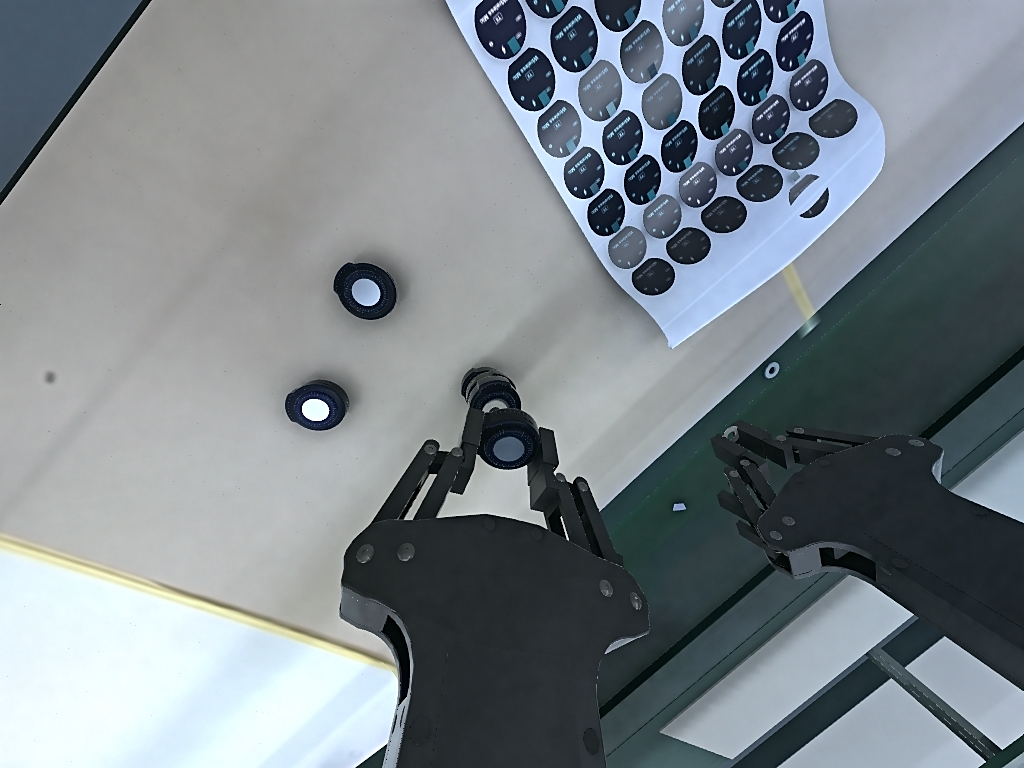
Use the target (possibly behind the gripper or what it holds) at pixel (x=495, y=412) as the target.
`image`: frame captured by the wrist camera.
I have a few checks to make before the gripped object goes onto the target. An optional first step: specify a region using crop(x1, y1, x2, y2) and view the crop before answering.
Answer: crop(450, 380, 550, 480)
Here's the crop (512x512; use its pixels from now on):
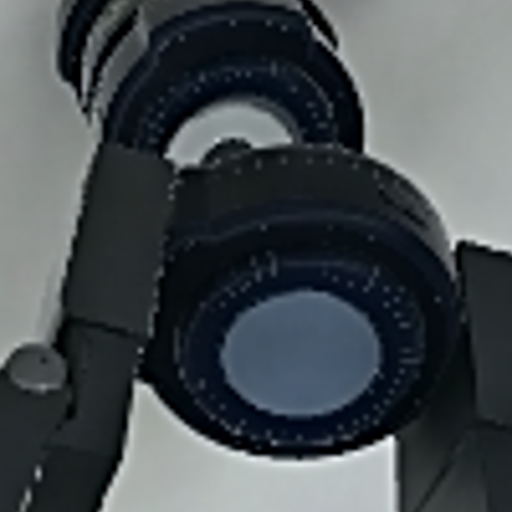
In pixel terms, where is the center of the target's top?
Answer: x=231, y=168
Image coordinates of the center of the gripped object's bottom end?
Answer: x=288, y=269
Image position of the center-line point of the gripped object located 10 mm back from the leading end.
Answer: x=290, y=338
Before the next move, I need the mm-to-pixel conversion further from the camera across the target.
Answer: 8.5
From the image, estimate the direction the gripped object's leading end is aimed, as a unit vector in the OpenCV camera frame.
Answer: [-0.03, -0.47, 0.88]
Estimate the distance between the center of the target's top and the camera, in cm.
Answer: 16.3 cm
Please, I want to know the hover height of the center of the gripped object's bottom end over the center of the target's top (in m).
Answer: 0.0204 m
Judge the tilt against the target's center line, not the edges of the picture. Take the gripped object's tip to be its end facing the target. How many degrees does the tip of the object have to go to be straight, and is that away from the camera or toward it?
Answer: 5°, away from the camera
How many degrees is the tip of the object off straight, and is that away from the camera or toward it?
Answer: 5°, toward the camera
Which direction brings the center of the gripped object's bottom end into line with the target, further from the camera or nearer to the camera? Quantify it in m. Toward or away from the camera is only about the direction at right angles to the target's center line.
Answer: Nearer, 0.0020 m
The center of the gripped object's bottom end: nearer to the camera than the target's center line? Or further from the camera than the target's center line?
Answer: Further
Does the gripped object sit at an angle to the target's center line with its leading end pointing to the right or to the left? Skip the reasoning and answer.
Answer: Right
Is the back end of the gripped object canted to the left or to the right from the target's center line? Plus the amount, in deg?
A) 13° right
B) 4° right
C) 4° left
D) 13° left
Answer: D
